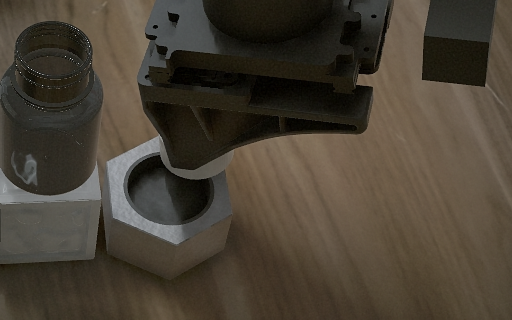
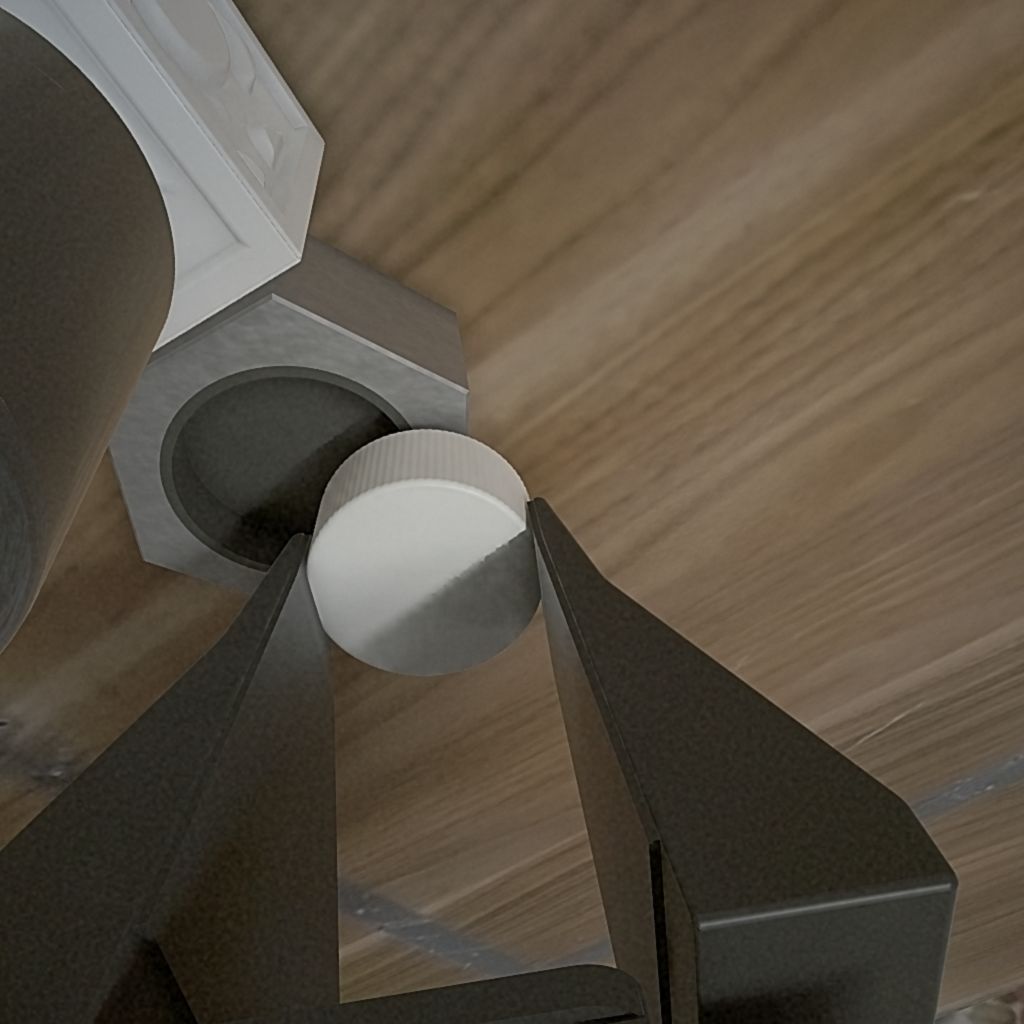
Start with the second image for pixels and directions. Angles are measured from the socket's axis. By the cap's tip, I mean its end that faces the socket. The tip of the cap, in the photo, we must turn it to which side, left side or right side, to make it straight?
left
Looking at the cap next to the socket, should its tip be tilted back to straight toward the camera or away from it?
Its tip should be tilted back toward the camera.
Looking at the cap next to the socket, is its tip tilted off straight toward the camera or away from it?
Its tip is tilted off away from the camera.
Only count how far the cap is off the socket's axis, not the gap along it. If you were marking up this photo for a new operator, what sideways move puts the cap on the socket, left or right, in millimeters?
Left, 23 mm
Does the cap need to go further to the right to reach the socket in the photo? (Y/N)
N
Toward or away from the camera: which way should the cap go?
Toward the camera
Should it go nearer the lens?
Yes
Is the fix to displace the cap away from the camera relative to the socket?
No
